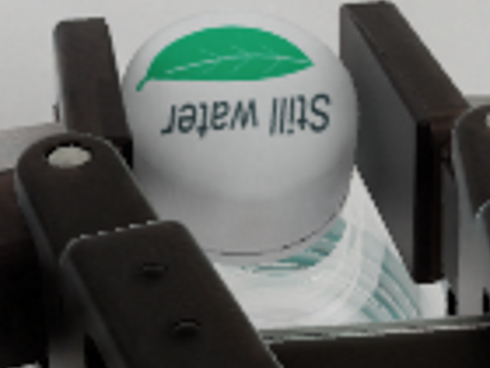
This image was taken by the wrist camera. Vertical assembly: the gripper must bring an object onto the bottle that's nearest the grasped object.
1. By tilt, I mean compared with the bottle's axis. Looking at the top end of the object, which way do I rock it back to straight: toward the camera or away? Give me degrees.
Toward the camera, 14°
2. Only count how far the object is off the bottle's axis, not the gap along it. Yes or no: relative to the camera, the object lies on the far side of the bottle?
Yes
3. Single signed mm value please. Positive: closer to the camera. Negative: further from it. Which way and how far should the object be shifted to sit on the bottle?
2
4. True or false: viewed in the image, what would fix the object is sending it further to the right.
True
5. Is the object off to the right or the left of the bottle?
It's off to the left.
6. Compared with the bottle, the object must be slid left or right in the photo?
Right
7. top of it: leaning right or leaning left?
right
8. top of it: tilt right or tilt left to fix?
left
